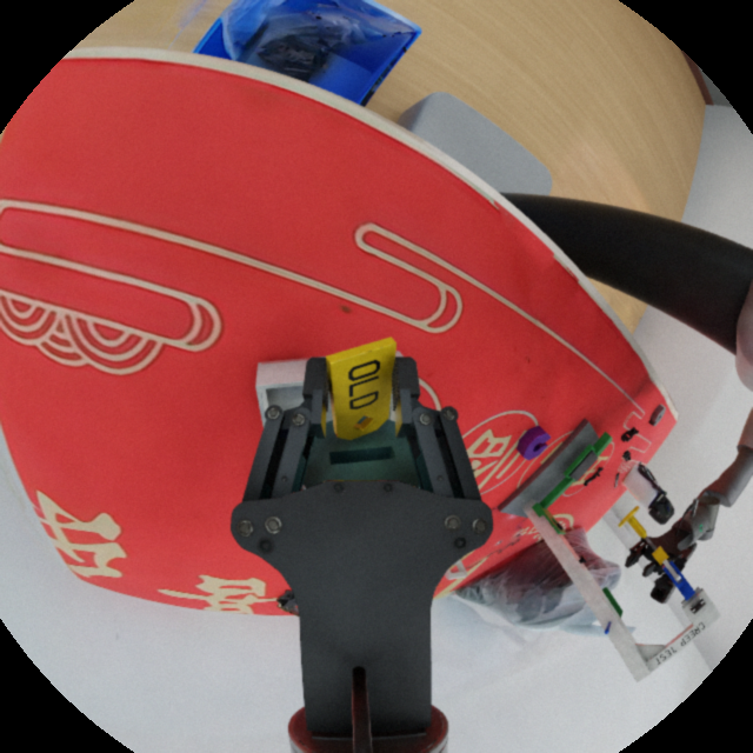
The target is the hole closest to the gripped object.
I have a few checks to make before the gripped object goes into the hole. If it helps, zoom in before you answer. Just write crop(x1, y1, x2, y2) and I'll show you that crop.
crop(260, 290, 480, 510)
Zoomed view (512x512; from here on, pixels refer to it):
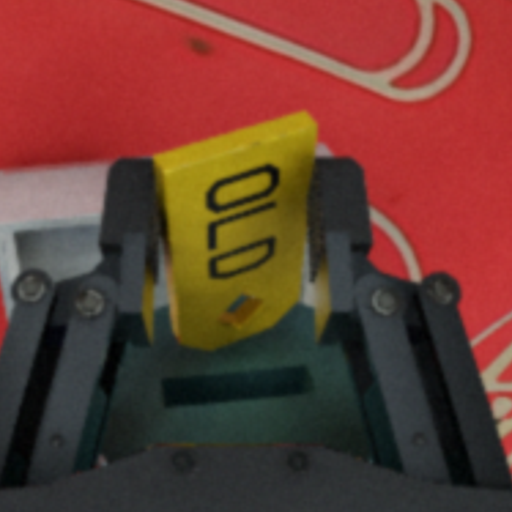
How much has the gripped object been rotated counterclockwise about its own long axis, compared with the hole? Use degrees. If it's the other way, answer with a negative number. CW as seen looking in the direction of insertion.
17
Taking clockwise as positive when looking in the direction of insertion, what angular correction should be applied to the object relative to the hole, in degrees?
17°
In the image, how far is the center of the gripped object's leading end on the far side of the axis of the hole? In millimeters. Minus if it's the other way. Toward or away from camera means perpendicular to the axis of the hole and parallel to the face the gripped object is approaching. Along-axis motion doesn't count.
13.9
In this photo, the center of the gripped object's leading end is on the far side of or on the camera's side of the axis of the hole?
Far side
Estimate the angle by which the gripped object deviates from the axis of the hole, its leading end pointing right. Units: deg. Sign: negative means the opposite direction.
0
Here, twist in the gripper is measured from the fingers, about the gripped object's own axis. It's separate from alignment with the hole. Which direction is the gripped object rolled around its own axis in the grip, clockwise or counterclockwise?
Counterclockwise
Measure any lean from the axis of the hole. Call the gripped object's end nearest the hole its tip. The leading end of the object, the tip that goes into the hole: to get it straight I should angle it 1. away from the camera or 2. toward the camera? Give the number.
2
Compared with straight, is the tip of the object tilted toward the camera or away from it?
The tip is tilted 14° away from the camera.
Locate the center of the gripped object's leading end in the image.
(237, 331)
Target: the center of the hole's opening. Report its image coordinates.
(237, 386)
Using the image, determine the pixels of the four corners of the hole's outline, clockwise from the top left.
(160, 378), (307, 364), (316, 392), (163, 407)
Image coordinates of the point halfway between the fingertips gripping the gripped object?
(234, 175)
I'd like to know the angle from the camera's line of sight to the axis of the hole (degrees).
44
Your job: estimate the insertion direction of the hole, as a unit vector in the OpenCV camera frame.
[-0.03, 0.86, 0.52]
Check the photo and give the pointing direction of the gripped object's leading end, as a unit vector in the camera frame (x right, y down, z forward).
[-0.04, 0.70, 0.71]
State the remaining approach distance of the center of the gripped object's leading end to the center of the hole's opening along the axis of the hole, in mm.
4.3 mm
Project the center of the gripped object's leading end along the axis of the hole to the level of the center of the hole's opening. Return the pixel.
(237, 344)
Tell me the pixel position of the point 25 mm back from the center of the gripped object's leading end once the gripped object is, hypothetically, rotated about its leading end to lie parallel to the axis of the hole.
(237, 244)
